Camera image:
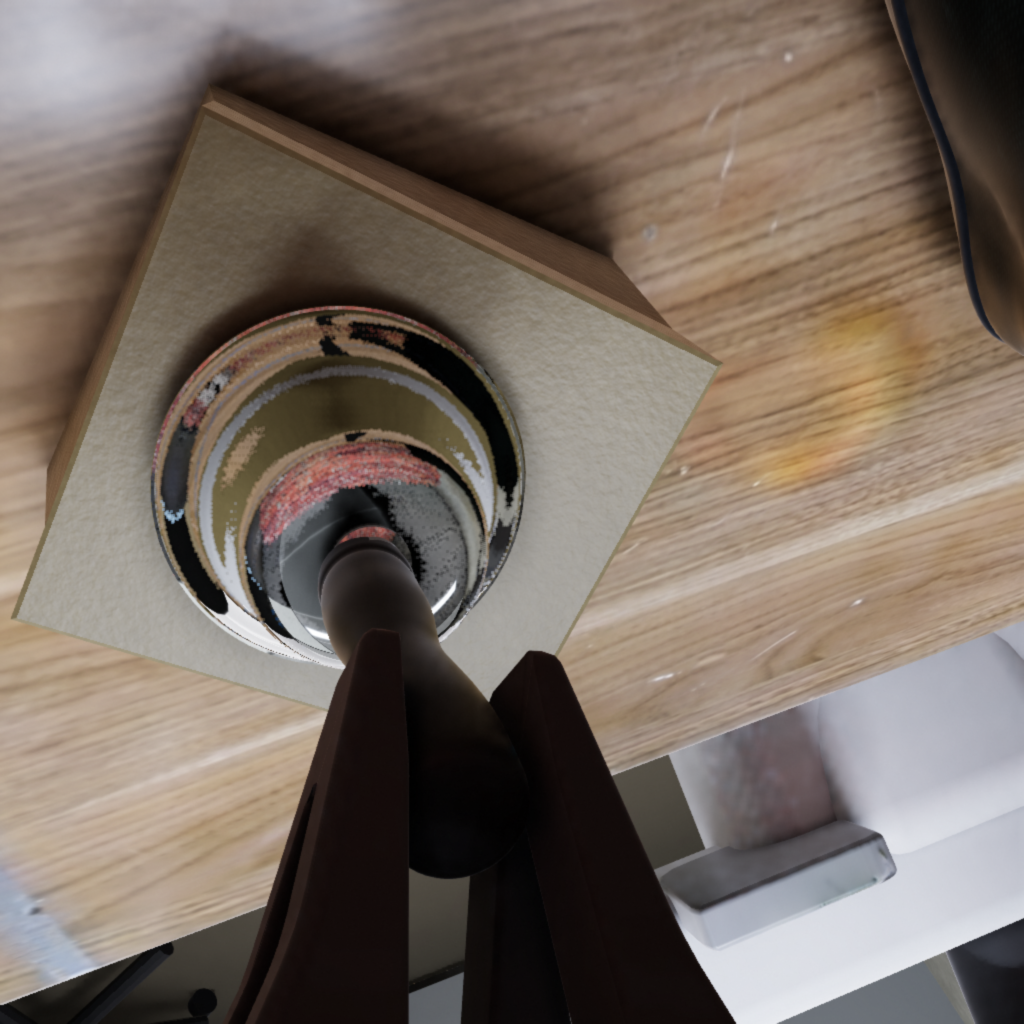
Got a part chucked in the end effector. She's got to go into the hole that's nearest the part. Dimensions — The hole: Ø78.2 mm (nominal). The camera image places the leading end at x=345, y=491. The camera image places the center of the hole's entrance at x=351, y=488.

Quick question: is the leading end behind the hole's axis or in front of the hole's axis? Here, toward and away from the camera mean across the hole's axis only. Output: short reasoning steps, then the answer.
Leading end at x=345, y=491, hole at x=351, y=488
Gap along the axis ≈ 10.8 mm
Pushed straight in, it lands at x=342, y=472
Its miss has a component of 16.6 px toward the viewer
Scale that way ≈ 4.25 px/mm
Offset = 16.6 / 4.25 = 3.9 mm
=> in front

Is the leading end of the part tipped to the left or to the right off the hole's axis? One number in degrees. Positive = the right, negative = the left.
-3

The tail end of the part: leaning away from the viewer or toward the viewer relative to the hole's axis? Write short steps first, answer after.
Leading end at x=345, y=491
50 mm back along its center line: x=369, y=564
If it were straight, that would be at x=361, y=607
The difference has a component of 39.5 px toward the viewer
At about 5.46 px/mm, that's 39.5 / 5.46 = 7.2 mm
Its tail end leans asin(7.2 / 50) = 8° that way, so its leading end points away from the viewer
=> toward

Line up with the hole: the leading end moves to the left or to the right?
right
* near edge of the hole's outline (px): x=326, y=311
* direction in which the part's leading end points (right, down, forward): [-0.23, -0.26, 0.94]
